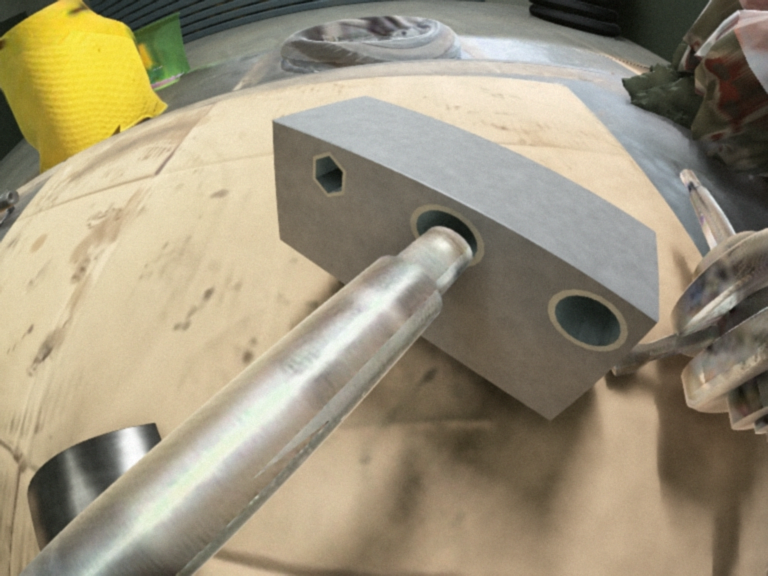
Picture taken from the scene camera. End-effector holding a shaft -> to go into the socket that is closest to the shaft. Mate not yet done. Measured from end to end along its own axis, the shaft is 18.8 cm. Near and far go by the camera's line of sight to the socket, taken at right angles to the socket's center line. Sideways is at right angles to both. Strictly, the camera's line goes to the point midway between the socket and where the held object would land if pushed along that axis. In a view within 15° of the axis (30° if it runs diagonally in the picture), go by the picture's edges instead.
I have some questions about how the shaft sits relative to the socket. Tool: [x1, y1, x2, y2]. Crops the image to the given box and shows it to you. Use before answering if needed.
[250, 60, 610, 420]
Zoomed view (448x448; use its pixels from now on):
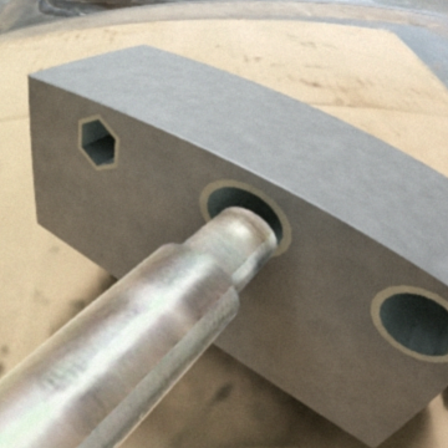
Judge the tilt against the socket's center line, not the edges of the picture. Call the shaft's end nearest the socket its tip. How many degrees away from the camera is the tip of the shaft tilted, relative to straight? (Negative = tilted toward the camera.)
-2°
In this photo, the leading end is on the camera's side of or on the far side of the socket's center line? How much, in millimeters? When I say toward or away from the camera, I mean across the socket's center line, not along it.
Camera's side, 3.7 mm
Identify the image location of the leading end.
[248, 231]
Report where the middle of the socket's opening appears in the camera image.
[243, 219]
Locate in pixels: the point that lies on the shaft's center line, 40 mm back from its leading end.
[88, 382]
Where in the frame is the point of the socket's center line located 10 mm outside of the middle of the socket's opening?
[217, 242]
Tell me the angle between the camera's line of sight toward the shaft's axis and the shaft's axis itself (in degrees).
43°
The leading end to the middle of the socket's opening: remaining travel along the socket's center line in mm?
5.8 mm
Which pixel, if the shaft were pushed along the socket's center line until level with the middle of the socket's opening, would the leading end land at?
[262, 217]
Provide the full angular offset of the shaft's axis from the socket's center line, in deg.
2°
